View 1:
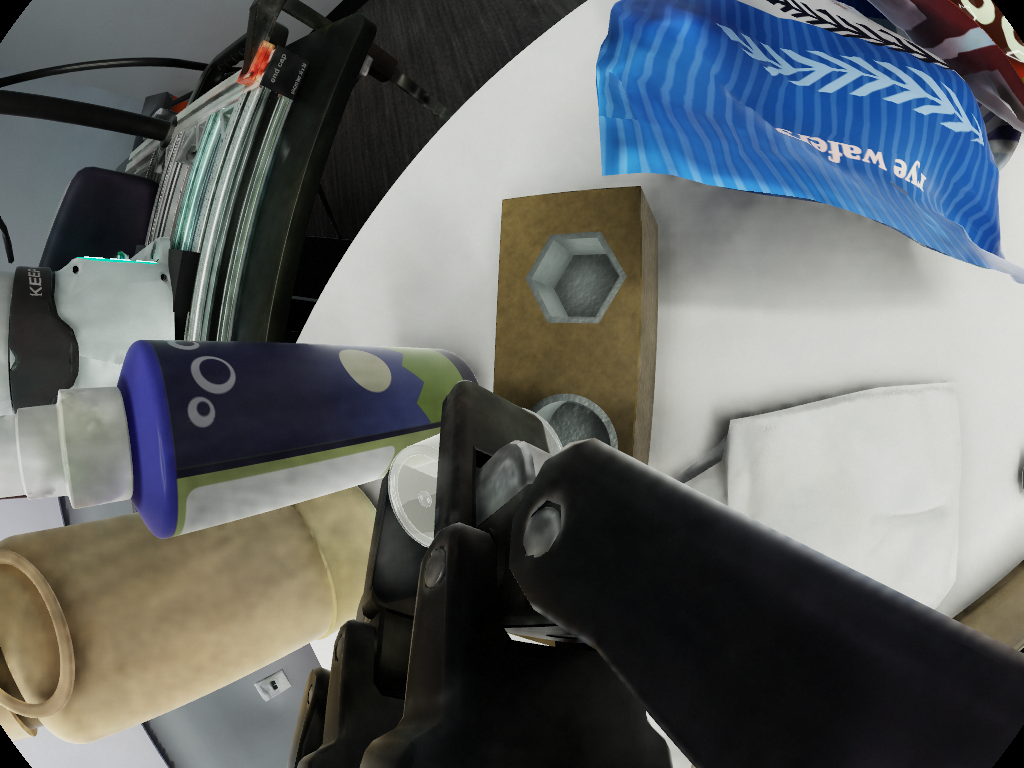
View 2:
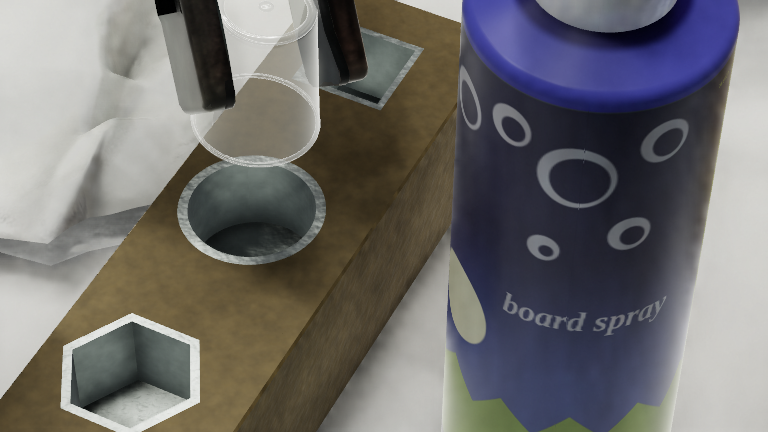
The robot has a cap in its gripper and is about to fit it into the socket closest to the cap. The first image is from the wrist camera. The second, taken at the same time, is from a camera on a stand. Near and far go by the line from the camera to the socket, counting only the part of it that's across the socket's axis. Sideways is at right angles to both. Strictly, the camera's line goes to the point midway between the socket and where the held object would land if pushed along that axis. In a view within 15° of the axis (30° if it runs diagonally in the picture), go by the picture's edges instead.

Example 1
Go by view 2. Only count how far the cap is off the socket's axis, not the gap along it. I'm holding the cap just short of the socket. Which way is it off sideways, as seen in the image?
Right.
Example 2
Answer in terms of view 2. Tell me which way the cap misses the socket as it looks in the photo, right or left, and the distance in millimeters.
Right, 1.7 millimeters
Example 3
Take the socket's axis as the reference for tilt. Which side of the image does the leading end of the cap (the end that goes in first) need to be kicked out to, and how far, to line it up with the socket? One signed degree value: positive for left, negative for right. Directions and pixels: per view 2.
-6°
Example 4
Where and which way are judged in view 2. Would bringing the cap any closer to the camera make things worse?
Yes
